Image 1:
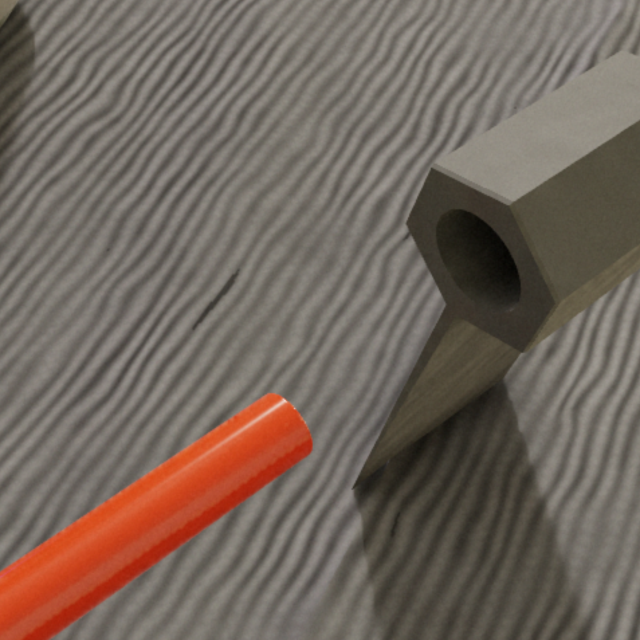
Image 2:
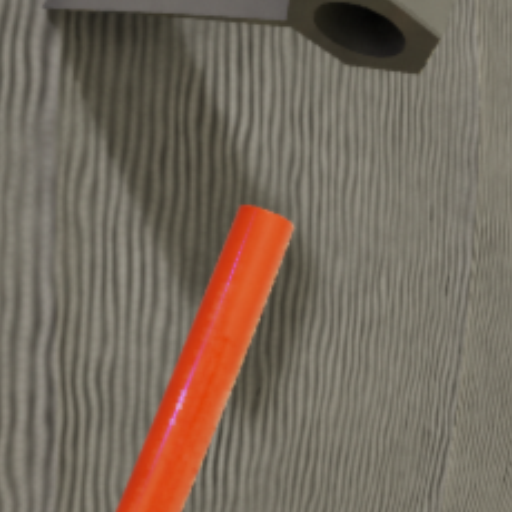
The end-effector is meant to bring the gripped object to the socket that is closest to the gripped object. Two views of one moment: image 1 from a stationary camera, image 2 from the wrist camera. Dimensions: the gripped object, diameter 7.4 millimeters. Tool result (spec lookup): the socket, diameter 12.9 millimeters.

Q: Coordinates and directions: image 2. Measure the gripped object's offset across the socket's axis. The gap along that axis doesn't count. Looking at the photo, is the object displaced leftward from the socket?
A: Yes
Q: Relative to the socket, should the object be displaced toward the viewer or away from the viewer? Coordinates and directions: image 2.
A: Toward the viewer
